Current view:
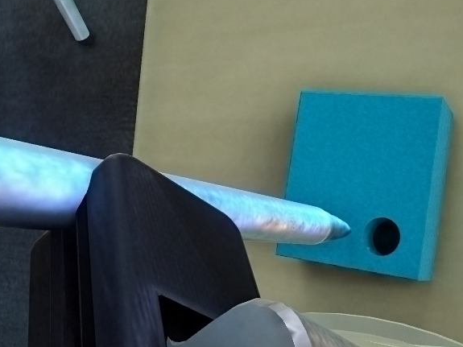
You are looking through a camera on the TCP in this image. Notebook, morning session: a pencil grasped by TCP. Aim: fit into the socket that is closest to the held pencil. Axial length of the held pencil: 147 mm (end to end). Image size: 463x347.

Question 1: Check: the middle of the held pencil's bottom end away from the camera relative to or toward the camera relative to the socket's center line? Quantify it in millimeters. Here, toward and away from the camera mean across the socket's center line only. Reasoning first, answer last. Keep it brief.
Leading end at x=350, y=230, socket at x=381, y=236
Gap along the axis ≈ 1.3 mm
Pushed straight in, it lands at x=351, y=231
Its miss has a component of 30.2 px away from the camera
Scale that way ≈ 3.5 px/mm
Offset = 30.2 / 3.5 = 8.6 mm
So: away, 8.6 mm

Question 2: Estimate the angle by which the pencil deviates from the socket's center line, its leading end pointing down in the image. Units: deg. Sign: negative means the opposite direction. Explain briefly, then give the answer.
Leading end at x=350, y=230
50 mm back along its center line: x=282, y=219
If it were straight, that would be at x=280, y=214
The difference has a component of 3.7 px down in the image
At about 4.78 px/mm, that's 3.7 / 4.78 = 0.8 mm
Its back end leans asin(0.8 / 50) = 1° that way, so its leading end points up in the image
So: -1

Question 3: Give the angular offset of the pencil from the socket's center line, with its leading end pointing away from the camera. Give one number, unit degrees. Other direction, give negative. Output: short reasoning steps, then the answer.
If it were straight, the pencil would be seen about 17° from end-on
It's seen about 17° from end-on
Its back end leans 17 - 17 = 0°
So: 0
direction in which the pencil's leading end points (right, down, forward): [0.43, 0.14, 0.89]
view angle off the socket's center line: 14°
